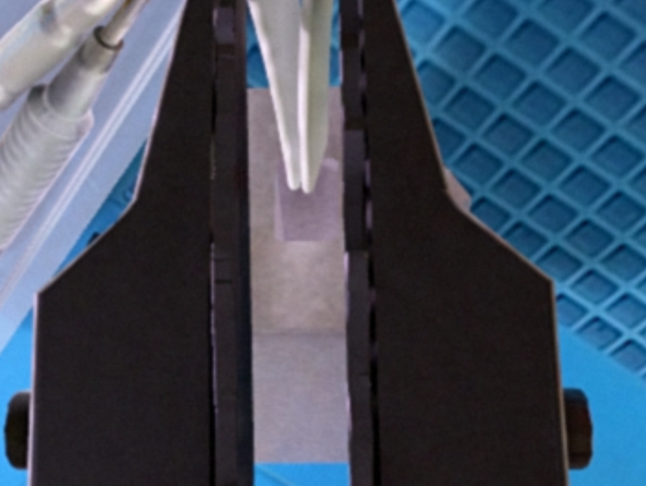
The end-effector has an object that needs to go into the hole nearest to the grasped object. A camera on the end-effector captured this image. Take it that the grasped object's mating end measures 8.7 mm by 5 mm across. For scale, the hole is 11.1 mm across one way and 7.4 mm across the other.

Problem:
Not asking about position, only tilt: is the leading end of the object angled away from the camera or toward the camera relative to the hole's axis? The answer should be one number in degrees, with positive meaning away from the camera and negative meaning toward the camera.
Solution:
4

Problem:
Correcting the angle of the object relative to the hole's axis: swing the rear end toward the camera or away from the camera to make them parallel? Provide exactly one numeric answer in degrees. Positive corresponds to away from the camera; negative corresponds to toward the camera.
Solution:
4

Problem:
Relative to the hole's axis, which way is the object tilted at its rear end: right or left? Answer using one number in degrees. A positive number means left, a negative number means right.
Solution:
0

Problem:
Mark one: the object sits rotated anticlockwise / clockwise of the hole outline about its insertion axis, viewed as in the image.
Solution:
clockwise

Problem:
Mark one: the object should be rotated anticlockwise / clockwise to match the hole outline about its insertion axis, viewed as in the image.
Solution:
anticlockwise

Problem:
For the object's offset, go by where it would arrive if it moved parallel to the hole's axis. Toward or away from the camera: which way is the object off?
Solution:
Away from the camera

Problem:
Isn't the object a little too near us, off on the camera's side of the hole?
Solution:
No

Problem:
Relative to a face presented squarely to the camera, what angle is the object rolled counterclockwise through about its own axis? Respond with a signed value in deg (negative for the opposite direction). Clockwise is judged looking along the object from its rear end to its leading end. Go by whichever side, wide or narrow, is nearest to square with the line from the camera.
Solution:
-18
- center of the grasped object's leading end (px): [308, 163]
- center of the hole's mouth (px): [306, 198]
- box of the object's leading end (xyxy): [287, 132, 328, 194]
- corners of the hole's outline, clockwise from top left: [275, 159], [338, 158], [339, 240], [274, 241]
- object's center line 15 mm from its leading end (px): [303, 94]
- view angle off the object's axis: 28°
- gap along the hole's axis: 3 mm
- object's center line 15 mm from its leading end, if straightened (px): [303, 85]
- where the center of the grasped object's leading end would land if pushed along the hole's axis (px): [309, 175]
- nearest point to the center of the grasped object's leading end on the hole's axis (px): [306, 186]
